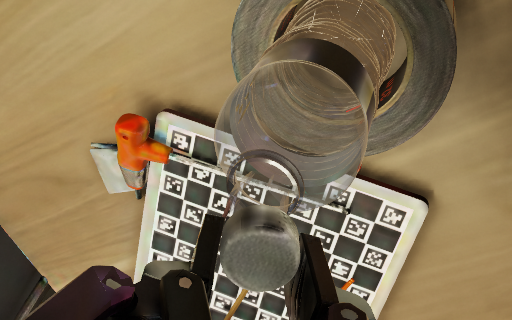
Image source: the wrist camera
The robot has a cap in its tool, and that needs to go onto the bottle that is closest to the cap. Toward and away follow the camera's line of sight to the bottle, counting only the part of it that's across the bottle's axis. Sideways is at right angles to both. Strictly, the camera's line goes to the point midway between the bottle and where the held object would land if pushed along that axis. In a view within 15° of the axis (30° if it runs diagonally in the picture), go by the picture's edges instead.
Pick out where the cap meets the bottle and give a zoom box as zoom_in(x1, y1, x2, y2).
zoom_in(190, 150, 340, 300)
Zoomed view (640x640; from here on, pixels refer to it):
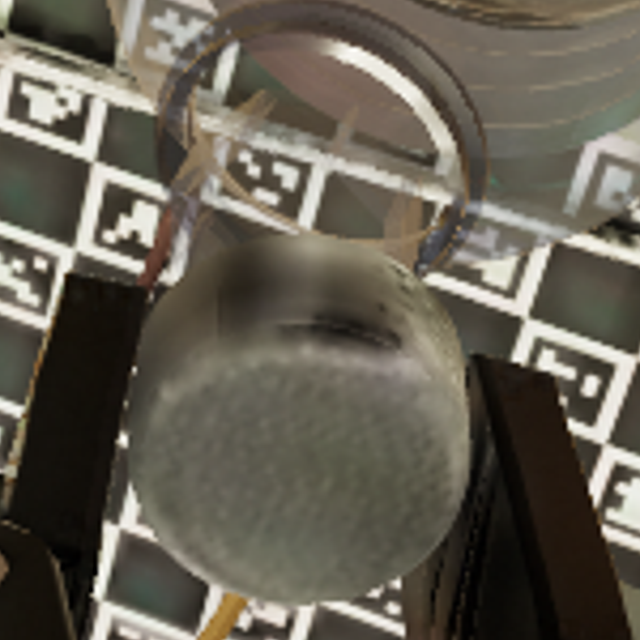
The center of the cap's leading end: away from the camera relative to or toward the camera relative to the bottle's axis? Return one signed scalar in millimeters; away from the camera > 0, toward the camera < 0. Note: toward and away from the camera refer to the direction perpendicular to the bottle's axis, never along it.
-2.4
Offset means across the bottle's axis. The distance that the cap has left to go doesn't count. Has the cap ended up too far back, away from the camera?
No
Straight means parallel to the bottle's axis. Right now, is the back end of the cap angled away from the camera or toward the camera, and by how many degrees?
Toward the camera, 7 degrees
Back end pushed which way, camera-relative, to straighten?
Away from the camera.
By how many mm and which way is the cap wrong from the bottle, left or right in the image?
5.6 mm right
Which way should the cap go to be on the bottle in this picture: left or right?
left
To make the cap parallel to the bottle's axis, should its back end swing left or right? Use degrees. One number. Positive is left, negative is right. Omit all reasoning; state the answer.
14
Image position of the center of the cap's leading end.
(299, 379)
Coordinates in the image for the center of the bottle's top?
(285, 245)
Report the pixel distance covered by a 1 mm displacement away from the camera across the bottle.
9.6
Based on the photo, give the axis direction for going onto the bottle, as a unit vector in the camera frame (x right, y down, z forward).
[0.27, -0.47, 0.84]
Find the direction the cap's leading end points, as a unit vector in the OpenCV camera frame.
[0.01, -0.47, 0.88]
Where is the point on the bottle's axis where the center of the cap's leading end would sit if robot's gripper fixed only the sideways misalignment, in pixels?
(223, 369)
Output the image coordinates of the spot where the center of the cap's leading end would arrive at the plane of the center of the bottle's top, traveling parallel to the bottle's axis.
(356, 254)
